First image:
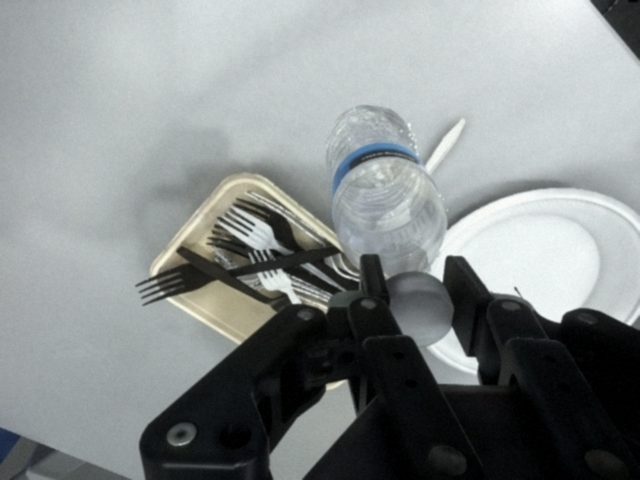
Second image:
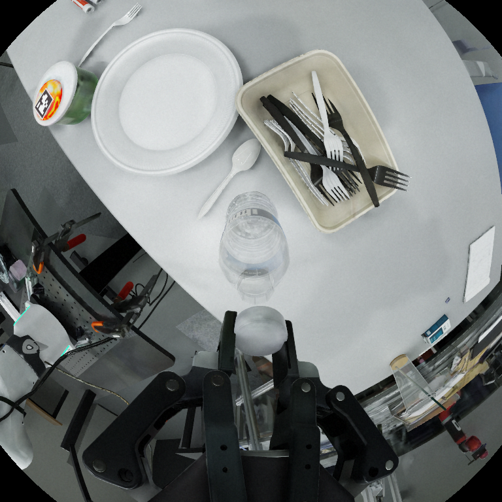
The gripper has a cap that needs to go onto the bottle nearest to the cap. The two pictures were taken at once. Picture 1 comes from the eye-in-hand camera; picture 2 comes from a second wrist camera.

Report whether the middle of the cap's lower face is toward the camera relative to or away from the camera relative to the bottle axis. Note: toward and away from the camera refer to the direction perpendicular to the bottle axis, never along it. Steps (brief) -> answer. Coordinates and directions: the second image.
The second image: leading end at (259, 324), bottle at (256, 290)
The first image: leading end at (409, 300), bottle at (403, 275)
Let g be the gap along the axis, d the offset away from the second image's camera, and s the offset to the right in the second image
s ≈ 0.7 mm
In the second image it looks 19.8 mm out along the axis: 0.58 g + 0.82 d = 19.8
In the first image it looks 10.2 mm out along the axis: 0.59 g - 0.81 d - 0.02 s = 10.2
Solving: g = 25.6 mm, d = 6.0 mm
Answer: away
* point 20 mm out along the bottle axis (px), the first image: (411, 303)
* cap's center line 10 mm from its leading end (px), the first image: (414, 317)
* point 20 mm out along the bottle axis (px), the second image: (257, 310)
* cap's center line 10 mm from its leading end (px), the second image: (260, 337)
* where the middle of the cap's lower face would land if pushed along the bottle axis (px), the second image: (257, 298)
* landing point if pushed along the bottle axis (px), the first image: (399, 264)
